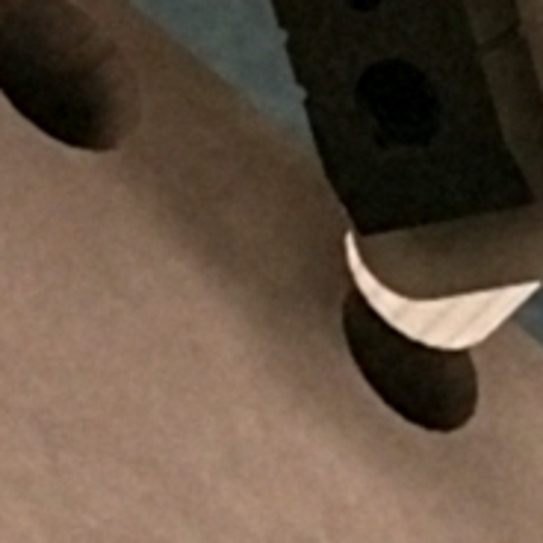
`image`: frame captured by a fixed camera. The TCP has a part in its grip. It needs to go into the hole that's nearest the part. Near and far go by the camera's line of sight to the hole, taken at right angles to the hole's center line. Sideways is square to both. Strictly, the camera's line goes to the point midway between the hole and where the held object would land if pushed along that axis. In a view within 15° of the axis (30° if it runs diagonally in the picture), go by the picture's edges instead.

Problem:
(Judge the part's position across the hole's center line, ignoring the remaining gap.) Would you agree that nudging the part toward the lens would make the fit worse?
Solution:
Yes
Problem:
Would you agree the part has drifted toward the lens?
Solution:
Yes
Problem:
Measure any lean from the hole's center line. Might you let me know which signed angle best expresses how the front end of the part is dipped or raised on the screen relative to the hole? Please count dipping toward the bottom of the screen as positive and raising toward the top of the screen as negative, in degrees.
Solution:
+7°
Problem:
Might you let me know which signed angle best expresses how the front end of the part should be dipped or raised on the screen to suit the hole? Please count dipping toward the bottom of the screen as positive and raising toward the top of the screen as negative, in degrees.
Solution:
-7°
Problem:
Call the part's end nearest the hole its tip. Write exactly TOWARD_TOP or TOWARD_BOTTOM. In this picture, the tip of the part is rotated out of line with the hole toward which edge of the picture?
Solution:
TOWARD_BOTTOM
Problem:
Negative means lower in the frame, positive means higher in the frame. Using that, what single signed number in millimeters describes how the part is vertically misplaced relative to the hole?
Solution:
+4 mm
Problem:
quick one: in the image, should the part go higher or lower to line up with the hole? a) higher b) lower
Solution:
b
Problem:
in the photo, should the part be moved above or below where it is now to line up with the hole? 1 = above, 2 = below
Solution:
2
